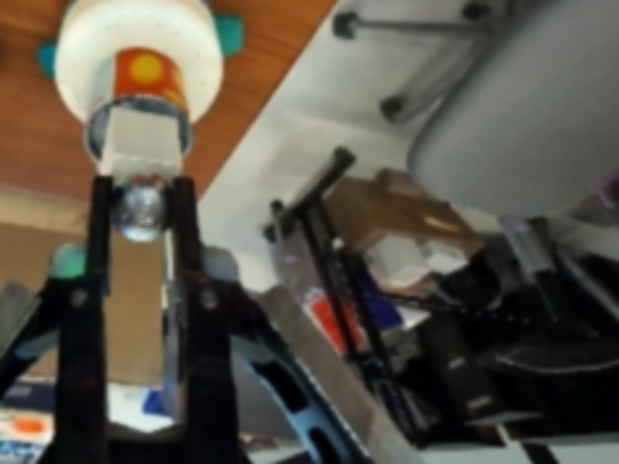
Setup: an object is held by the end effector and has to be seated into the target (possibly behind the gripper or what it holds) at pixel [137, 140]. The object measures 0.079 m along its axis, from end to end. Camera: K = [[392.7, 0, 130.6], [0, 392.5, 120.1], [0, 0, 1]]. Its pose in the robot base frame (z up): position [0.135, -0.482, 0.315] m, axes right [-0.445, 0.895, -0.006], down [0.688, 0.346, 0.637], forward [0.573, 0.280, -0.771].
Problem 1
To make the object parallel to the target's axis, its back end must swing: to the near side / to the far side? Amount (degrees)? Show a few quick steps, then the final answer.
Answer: Leading end at (137, 141)
50 mm back along its center line: (141, 185)
If it were straight, that would be at (138, 217)
The difference has a component of 25.8 px to the near side
At about 1.47 px/mm, that's 25.8 / 1.47 = 17.6 mm
Its back end leans asin(17.6 / 50) = 21° that way, so its leading end points to the far side
Answer: far side, 21 degrees

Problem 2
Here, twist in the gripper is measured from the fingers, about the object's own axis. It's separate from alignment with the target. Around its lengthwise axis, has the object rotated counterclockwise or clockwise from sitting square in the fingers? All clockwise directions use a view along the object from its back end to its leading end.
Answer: clockwise

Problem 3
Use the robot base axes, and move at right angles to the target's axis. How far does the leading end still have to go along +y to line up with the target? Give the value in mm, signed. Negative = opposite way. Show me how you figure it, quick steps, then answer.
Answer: Move right ≈ 0.0 mm, along [-0.46, 0.89, 0.00]
Move to the far side ≈ 11.7 mm, along [0.89, 0.46, 0.00]
y: 0.0 × 0.89 + 11.7 × 0.46 = 5.4 mm
Answer: 5.4

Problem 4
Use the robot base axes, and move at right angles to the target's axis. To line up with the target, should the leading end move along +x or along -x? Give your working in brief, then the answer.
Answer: Move right ≈ 0.0 mm, along [-0.46, 0.89, 0.00]
Move to the far side ≈ 11.7 mm, along [0.89, 0.46, 0.00]
x: 0.0 × -0.46 + 11.7 × 0.89 = 10.4 mm
Answer: +x

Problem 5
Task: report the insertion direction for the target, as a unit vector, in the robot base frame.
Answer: [0.00, 0.00, -1.00]

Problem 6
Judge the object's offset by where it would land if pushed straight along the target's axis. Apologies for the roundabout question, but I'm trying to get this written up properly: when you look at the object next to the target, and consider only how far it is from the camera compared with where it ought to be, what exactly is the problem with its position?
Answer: It's too close to the camera

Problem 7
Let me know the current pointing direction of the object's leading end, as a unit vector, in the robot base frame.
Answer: [0.32, 0.14, -0.94]

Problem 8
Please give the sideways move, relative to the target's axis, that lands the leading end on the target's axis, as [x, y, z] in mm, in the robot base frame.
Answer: [10.3, 5.4, 0.0]

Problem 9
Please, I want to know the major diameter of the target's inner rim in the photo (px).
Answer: 98 px

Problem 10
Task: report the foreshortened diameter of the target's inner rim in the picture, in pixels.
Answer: 72 px

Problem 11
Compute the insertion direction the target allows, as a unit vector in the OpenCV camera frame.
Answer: [0.01, -0.64, 0.77]

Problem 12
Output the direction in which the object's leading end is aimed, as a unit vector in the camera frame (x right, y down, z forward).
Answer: [-0.01, -0.33, 0.95]

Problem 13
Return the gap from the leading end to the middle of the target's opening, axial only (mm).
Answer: 13.7 mm

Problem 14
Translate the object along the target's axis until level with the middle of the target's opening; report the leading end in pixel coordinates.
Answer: (137, 125)

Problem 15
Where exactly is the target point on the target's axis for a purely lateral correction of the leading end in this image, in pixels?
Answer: (138, 156)
